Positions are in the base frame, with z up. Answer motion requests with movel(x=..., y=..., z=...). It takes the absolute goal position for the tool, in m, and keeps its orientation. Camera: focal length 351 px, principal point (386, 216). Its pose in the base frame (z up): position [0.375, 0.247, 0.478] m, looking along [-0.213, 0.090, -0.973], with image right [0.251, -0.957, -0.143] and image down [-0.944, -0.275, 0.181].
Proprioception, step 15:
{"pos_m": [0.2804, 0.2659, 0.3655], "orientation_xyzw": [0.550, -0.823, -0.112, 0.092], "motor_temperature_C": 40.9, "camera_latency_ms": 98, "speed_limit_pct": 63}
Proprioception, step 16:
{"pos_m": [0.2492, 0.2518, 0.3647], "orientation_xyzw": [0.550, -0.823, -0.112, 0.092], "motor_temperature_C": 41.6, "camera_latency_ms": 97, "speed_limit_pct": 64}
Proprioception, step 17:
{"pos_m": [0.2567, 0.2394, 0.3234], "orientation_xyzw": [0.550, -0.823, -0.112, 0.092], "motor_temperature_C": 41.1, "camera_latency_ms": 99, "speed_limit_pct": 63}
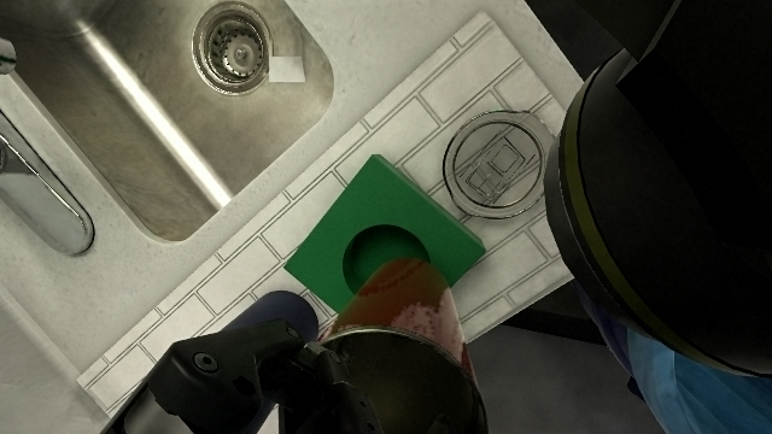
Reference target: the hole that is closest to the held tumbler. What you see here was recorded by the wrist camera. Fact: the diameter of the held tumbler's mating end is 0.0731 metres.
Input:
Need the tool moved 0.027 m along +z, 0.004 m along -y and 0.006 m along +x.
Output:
movel(x=0.2627, y=0.2354, z=0.3504)
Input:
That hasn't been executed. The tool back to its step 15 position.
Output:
movel(x=0.2804, y=0.2659, z=0.3655)
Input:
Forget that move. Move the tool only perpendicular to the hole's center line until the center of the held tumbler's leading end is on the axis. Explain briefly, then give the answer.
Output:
Now at [0.2567, 0.2394, 0.3234]
Move by [0.0161, 0.0241, 0.0000]
x: 0.2567 + 0.0161 = 0.2728
y: 0.2394 + 0.0241 = 0.2635
z: 0.3234 + 0.0000 = 0.3234
Final answer: movel(x=0.2728, y=0.2635, z=0.3234)
